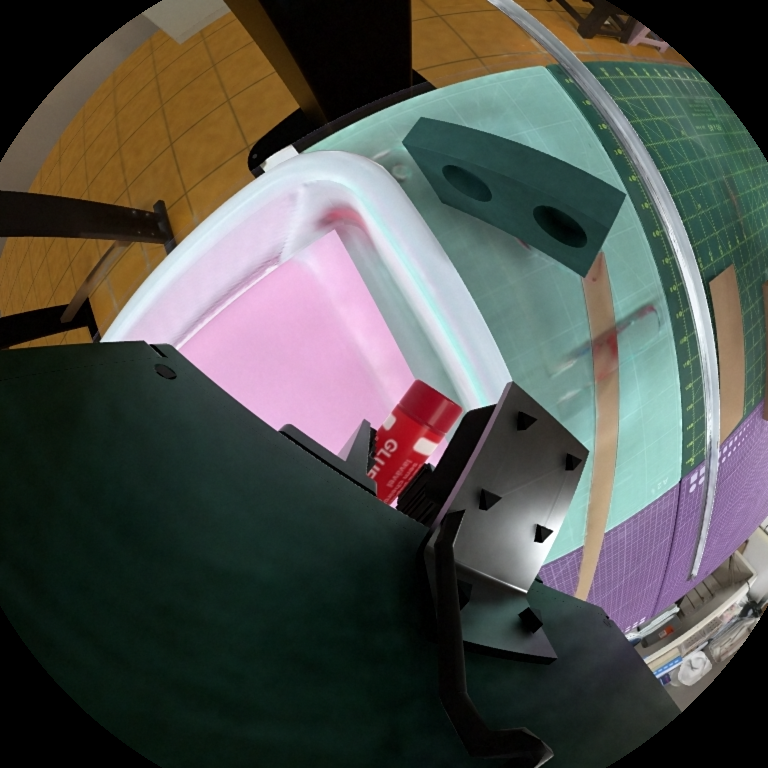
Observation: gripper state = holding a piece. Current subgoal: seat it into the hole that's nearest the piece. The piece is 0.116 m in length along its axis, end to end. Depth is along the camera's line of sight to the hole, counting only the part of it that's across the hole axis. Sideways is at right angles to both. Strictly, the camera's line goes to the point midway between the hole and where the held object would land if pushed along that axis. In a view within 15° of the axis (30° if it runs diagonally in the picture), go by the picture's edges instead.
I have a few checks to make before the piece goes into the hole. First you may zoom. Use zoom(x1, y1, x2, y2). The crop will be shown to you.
zoom(280, 170, 690, 580)
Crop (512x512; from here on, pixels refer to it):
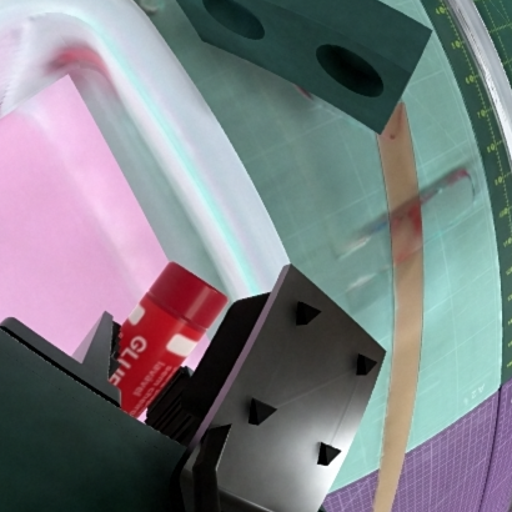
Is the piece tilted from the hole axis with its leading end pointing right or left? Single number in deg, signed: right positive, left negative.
-2
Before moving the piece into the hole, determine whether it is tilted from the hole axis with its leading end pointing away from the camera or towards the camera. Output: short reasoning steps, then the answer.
Leading end at (200, 279)
50 mm back along its center line: (127, 386)
If it were straight, that would be at (131, 374)
The difference has a component of 14.4 px towards the camera
At about 1.25 px/mm, that's 14.4 / 1.25 = 11.5 mm
Its tail end leans asin(11.5 / 50) = 13° that way, so its leading end points away from the camera
=> Away
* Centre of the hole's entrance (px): (349, 71)
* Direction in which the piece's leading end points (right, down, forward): [0.55, -0.84, -0.06]
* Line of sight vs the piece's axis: 89 degrees
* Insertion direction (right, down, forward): [0.51, -0.81, -0.29]
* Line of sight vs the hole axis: 64 degrees
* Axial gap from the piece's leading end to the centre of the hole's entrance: 98.4 mm
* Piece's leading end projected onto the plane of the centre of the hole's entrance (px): (337, 64)
